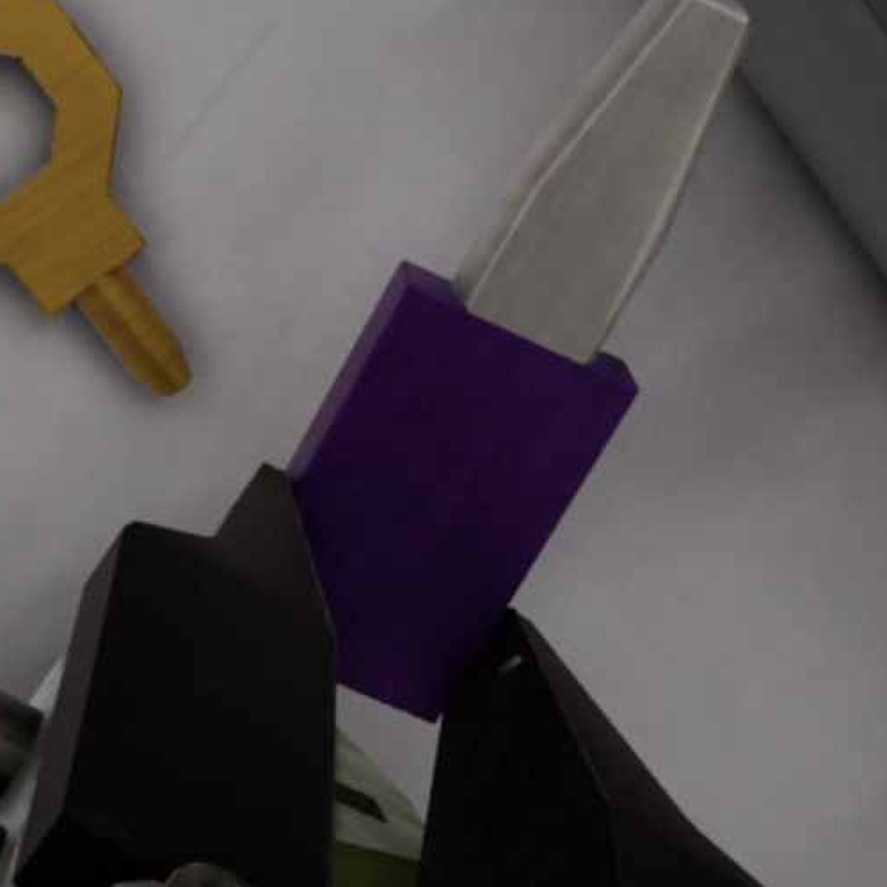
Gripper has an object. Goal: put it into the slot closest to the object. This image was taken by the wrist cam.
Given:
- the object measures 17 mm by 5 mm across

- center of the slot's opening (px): [270, 761]
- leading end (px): [323, 663]
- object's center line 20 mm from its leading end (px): [462, 424]
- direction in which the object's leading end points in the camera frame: [-0.43, 0.83, 0.34]
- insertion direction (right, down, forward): [-0.43, 0.90, 0.08]
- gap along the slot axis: 0.009 m
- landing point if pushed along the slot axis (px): [268, 774]
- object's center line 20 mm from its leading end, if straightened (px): [450, 404]
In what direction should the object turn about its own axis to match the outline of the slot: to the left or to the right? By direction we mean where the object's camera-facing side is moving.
left
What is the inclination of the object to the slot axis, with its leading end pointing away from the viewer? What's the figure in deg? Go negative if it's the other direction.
15
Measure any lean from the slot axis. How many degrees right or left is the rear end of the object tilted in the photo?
4° right.
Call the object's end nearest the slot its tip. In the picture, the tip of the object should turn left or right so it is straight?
right
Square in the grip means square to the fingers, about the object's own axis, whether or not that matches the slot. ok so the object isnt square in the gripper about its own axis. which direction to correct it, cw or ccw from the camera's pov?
cw
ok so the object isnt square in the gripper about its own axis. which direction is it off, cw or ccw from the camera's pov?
ccw
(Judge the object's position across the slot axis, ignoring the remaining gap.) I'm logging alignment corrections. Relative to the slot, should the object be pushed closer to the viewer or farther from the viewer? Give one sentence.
It should be pushed farther from the viewer.
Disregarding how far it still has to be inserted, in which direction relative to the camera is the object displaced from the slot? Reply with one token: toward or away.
toward
